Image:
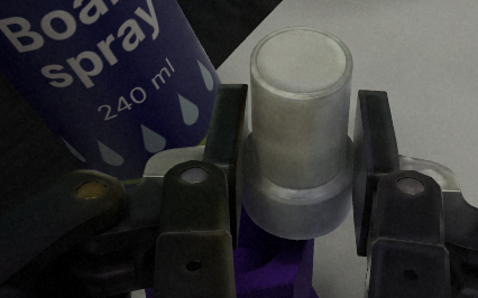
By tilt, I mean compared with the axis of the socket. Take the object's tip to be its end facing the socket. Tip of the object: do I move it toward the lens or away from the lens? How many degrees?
Toward the lens, 11°
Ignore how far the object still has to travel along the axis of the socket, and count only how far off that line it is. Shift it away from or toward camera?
Toward
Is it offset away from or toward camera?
Away
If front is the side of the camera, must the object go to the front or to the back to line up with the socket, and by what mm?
To the front, 1 mm.
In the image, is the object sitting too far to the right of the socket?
Yes
